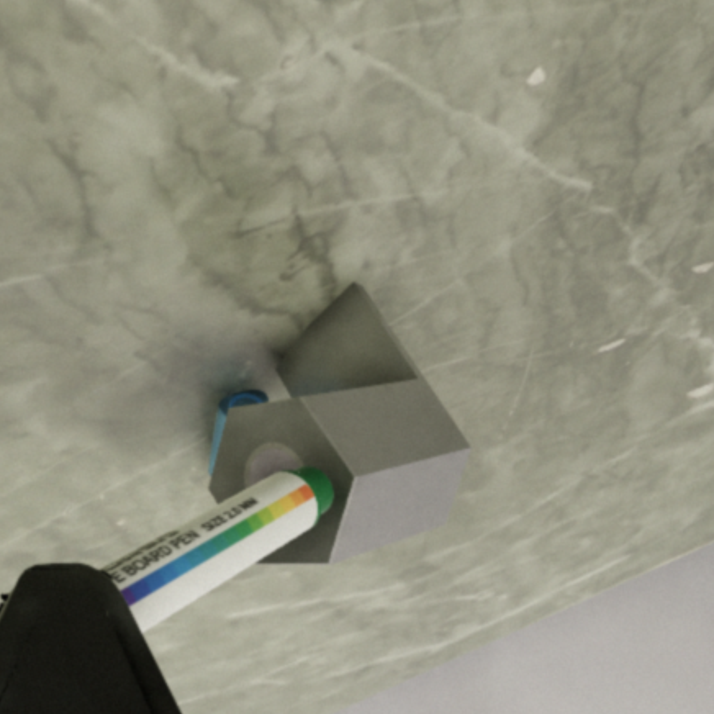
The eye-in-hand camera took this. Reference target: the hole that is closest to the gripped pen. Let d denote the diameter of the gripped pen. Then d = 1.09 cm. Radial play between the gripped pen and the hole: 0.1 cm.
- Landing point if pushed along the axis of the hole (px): (318, 487)
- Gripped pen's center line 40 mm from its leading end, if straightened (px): (154, 529)
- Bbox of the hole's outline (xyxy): [249, 449, 304, 517]
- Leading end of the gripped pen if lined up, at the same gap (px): (269, 484)

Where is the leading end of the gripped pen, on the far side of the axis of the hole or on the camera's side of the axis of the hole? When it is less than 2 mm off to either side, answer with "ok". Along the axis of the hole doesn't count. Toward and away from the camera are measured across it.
Camera's side

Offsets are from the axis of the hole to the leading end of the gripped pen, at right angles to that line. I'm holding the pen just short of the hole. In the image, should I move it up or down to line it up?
up

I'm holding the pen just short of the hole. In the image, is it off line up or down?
down

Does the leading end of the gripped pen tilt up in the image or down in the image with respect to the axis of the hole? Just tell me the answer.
Up
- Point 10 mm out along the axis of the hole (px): (241, 491)
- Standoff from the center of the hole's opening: 1.9 mm
